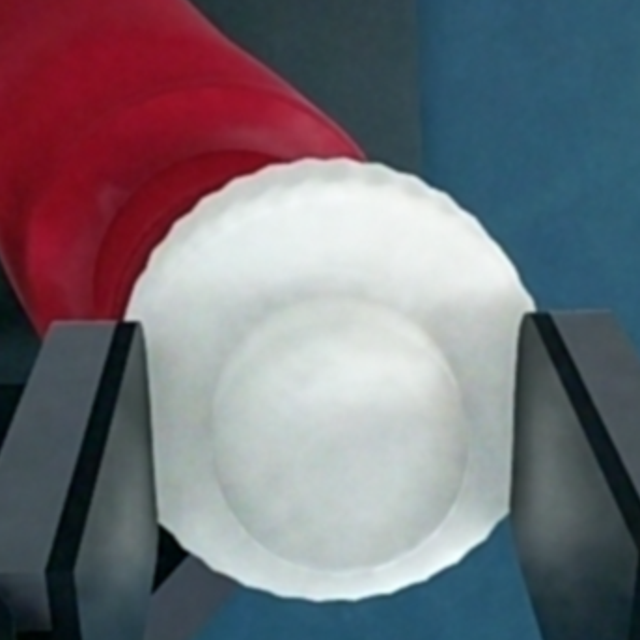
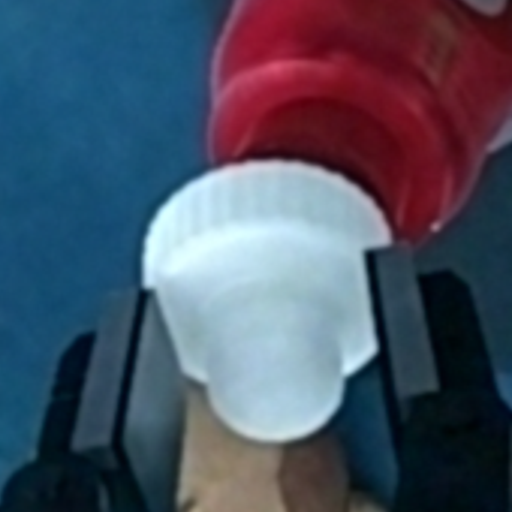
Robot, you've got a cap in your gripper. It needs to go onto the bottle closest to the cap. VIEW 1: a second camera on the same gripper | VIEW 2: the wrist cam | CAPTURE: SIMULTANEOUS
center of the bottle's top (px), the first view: [257, 319]
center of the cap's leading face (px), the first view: [327, 364]
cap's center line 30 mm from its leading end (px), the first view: [343, 463]
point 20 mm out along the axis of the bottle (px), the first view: [315, 393]
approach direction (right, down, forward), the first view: [-0.33, -0.38, 0.86]
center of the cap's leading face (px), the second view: [268, 256]
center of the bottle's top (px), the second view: [308, 210]
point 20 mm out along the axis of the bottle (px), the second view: [278, 285]
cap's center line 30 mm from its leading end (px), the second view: [276, 403]
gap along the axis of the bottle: 13.0 mm
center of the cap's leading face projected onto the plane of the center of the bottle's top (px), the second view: [289, 209]
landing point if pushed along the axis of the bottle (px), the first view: [289, 318]
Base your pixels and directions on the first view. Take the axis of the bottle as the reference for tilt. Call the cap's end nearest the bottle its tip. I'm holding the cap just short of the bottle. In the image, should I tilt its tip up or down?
Up
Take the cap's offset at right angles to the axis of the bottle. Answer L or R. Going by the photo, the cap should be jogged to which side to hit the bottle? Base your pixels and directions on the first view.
L
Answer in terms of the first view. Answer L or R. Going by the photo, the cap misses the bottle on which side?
R
